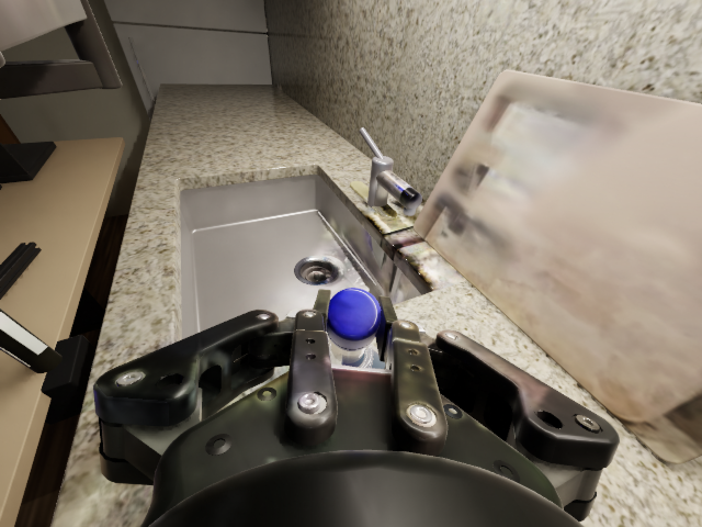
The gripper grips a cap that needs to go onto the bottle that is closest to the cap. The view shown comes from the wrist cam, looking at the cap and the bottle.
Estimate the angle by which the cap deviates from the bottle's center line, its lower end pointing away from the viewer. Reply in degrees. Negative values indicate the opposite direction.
17
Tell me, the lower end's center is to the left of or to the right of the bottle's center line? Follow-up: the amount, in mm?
right, 0.7 mm
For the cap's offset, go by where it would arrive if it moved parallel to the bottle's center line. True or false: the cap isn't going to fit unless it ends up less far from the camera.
True
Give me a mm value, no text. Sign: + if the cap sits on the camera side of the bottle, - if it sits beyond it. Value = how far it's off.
-1.8
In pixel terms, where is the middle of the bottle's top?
(349, 333)
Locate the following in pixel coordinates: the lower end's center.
(351, 325)
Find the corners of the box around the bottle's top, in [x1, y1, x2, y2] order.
[328, 316, 370, 352]
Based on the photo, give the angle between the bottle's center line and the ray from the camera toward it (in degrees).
34 deg
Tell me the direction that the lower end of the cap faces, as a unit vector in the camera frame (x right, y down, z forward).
[-0.06, 0.52, 0.85]
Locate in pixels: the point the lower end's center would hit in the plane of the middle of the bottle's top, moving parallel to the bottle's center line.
(351, 331)
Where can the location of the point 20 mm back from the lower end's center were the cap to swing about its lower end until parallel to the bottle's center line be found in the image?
(354, 303)
